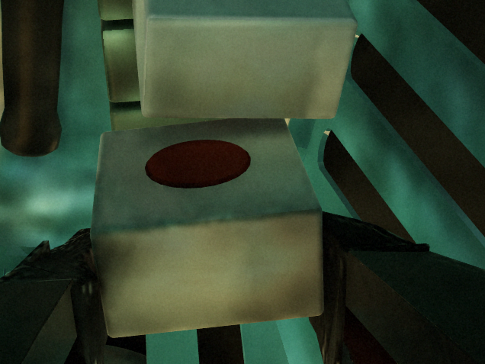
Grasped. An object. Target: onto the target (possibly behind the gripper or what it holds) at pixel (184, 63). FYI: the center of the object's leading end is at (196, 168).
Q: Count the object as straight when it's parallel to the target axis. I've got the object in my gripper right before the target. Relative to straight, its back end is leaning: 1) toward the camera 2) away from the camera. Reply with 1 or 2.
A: 1
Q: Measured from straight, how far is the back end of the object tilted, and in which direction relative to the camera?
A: 15.0°, toward the camera
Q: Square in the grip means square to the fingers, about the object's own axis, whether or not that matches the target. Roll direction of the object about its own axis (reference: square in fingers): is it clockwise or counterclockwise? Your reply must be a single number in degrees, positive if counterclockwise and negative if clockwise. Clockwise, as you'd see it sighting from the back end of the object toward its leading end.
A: +2.4
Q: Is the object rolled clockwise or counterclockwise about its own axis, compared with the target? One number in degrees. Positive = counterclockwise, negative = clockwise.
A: +2.9
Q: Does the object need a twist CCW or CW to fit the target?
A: It needs a 2.9° twist CW.
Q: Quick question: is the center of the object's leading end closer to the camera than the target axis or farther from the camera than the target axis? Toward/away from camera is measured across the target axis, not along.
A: Farther
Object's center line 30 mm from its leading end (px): (207, 246)
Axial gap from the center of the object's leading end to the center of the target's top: 32.4 mm
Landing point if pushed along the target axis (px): (181, 75)
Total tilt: 15.0 degrees
